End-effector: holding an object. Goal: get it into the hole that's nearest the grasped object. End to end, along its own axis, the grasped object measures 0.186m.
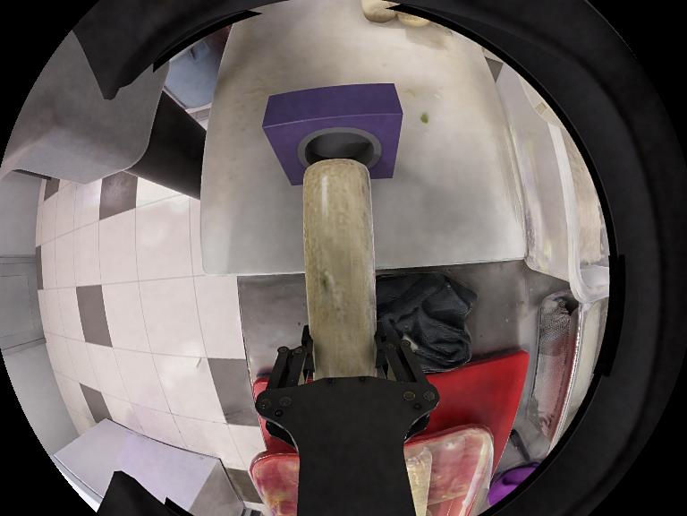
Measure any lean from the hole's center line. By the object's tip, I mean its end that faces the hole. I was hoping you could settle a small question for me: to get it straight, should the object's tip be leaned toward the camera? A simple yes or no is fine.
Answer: No
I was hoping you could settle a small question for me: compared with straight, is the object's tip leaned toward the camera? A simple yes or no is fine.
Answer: Yes
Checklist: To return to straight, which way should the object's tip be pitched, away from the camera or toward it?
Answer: The tip should be pitched 15° away from the camera.
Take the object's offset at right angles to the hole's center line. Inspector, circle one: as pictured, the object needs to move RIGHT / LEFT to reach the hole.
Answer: Right
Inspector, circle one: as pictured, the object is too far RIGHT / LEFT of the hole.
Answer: Left
